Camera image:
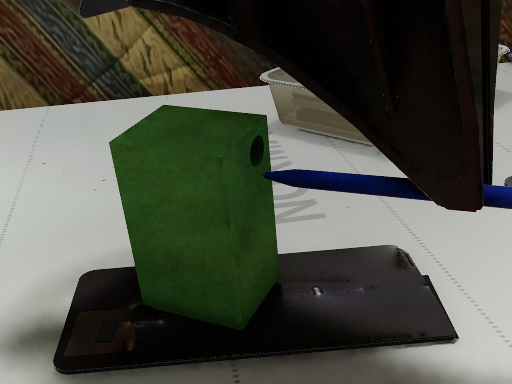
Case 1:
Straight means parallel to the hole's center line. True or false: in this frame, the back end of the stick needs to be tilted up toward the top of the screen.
False
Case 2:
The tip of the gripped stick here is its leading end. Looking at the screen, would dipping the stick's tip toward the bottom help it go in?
No
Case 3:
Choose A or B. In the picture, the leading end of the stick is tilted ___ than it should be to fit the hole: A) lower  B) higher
A
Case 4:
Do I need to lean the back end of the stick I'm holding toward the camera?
No.
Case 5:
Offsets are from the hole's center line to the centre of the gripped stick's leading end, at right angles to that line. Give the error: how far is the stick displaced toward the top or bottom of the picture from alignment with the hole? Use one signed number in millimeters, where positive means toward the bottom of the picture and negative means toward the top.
+8 mm
